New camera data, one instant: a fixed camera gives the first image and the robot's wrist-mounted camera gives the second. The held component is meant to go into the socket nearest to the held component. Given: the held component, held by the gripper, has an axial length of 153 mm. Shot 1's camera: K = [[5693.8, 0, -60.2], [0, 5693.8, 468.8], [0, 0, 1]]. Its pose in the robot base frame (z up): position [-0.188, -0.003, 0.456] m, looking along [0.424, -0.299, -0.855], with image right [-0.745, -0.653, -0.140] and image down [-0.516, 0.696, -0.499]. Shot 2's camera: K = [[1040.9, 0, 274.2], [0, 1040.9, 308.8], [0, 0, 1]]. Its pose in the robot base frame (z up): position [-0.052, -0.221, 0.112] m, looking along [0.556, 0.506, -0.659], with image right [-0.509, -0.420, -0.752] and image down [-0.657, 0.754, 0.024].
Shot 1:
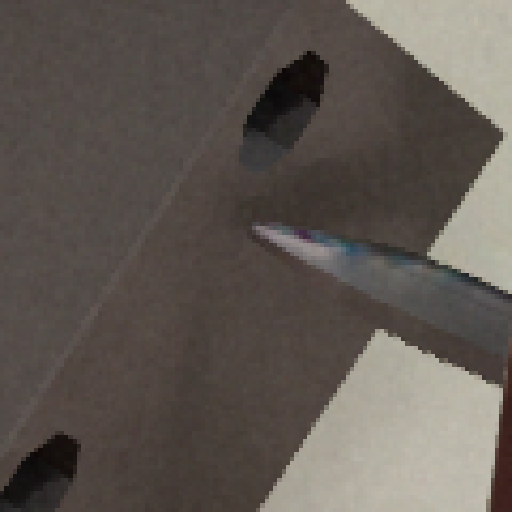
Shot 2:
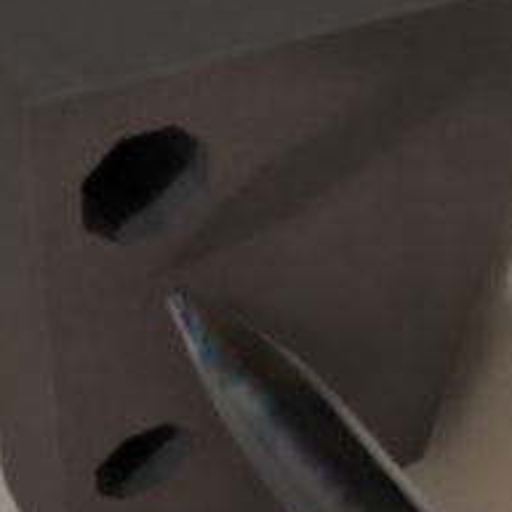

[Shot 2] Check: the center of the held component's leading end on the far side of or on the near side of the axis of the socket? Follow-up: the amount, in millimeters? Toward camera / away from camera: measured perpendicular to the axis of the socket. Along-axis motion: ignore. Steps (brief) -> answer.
Shot 2: leading end at (173, 289), socket at (147, 187)
Shot 1: leading end at (252, 228), socket at (283, 112)
Let g be the gap along the axis, d the offset away from shot 2's camera, and s the offset to the right in shot 2
s ≈ -3.1 mm
In shot 2 it looks 8.1 mm out along the axis: 0.73 g + 0.69 d + 0.02 s = 8.1
In shot 1 it looks 9.4 mm across the axis (down is positive): 0.91 d - 0.41 s = 9.4
Solving: g = 2.7 mm, d = 8.9 mm
Answer: 8.9 mm to the far side

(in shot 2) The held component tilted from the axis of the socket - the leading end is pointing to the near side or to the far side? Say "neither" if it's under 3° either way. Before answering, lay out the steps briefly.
If it were straight, the held component would be seen about 52° from end-on
It's seen about 45° from end-on
Its back end leans 52 - 45 = 7° to the near side, so its leading end points to the far side
Answer: far side

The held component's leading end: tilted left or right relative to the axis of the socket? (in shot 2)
left
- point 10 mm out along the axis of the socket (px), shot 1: (377, 172)
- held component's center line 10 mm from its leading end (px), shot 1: (355, 273)
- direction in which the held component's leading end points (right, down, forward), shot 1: [-0.82, -0.39, 0.42]
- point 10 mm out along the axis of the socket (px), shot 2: (207, 268)
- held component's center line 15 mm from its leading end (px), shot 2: (266, 396)
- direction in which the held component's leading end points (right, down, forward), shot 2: [-0.53, -0.55, 0.65]
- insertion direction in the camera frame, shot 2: [-0.51, -0.66, 0.56]
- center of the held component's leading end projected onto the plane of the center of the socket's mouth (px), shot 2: (158, 268)
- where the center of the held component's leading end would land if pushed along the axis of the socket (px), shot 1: (225, 211)
